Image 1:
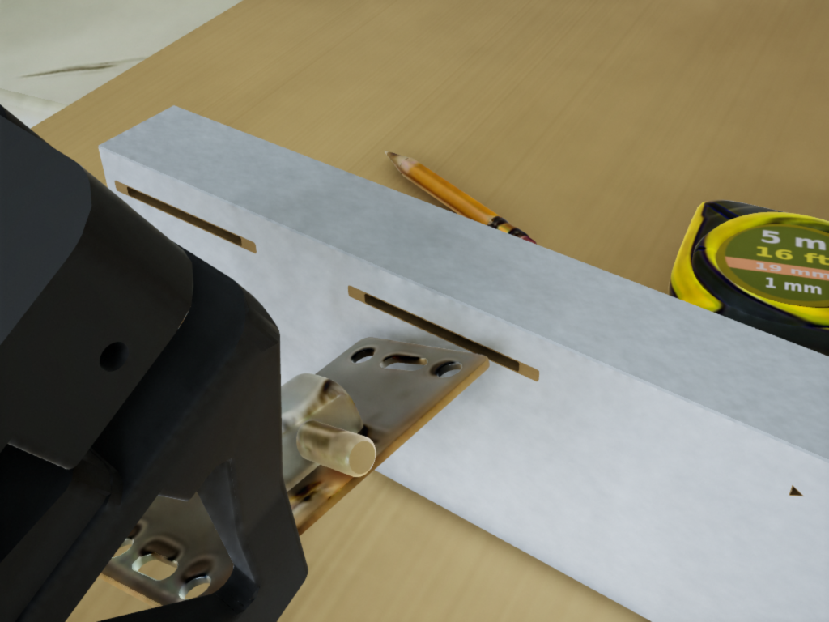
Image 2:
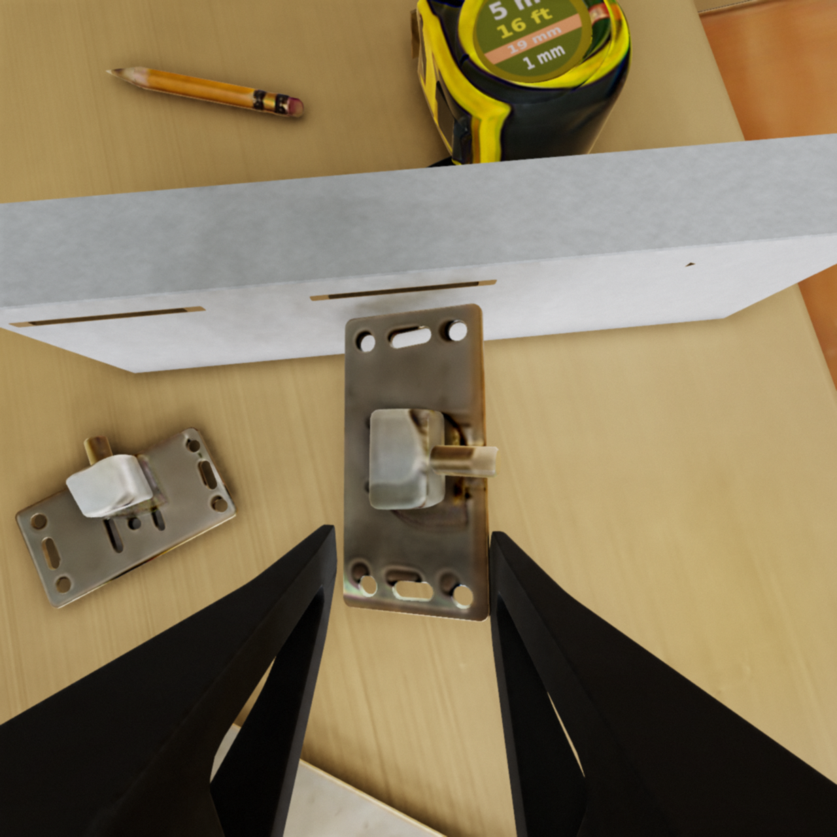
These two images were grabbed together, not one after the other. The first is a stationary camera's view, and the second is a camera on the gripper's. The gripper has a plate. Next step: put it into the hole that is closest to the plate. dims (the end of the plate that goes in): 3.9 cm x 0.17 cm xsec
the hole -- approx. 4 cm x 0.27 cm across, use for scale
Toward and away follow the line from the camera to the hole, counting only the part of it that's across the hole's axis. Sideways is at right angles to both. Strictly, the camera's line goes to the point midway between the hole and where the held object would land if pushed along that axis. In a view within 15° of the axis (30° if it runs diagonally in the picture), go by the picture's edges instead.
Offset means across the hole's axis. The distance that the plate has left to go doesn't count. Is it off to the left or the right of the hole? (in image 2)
right
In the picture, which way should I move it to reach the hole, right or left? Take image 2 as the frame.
left
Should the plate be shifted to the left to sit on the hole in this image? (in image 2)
Yes
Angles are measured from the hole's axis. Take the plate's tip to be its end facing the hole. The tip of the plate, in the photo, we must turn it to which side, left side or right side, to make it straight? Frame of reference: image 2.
left
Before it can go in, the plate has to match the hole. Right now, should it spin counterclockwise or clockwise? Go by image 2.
clockwise
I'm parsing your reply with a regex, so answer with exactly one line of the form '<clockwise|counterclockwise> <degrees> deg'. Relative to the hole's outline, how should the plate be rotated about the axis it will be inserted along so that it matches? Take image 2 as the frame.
clockwise 23 deg
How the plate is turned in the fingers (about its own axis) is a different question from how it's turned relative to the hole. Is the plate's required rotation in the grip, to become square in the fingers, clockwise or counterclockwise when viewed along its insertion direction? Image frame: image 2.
Clockwise
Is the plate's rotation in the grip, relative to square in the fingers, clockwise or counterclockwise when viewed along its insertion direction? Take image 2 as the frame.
Counterclockwise
